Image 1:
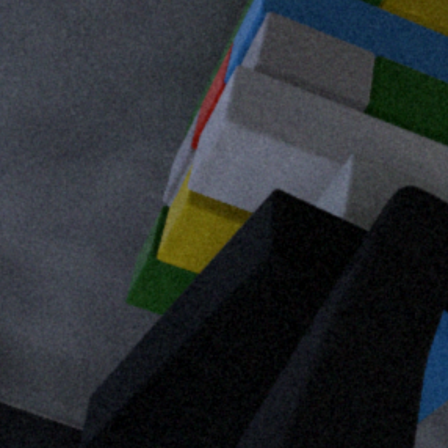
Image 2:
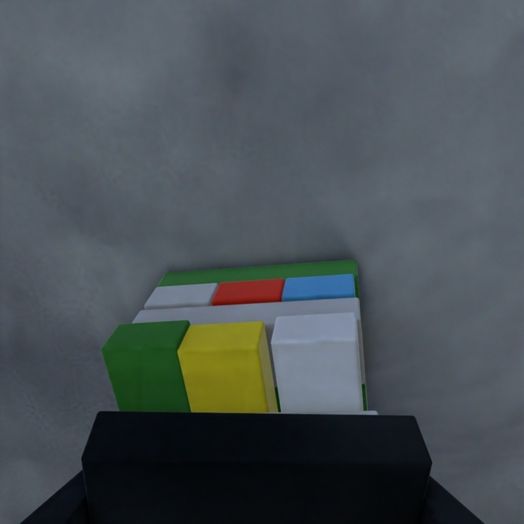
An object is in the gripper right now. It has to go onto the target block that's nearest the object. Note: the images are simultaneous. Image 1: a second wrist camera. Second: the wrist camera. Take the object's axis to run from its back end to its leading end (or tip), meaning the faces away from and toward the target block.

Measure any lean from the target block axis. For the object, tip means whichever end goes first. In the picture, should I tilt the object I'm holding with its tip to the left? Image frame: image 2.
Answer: No

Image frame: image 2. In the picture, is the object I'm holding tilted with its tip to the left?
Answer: Yes

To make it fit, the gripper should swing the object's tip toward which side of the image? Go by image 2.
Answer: Right

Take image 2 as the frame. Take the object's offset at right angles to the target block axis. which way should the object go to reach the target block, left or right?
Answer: left

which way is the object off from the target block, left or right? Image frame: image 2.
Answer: right

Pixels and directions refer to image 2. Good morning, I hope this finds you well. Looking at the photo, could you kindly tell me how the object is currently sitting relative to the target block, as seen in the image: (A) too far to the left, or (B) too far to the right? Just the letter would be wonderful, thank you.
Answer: B

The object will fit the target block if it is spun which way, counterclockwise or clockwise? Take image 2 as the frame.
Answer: counterclockwise

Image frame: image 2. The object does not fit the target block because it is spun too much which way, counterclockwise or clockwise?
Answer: clockwise

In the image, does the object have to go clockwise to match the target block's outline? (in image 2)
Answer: No.

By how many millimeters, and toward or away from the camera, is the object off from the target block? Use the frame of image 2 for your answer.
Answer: 2.2 mm toward the camera.

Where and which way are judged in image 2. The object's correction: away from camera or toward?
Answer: Away from the camera.
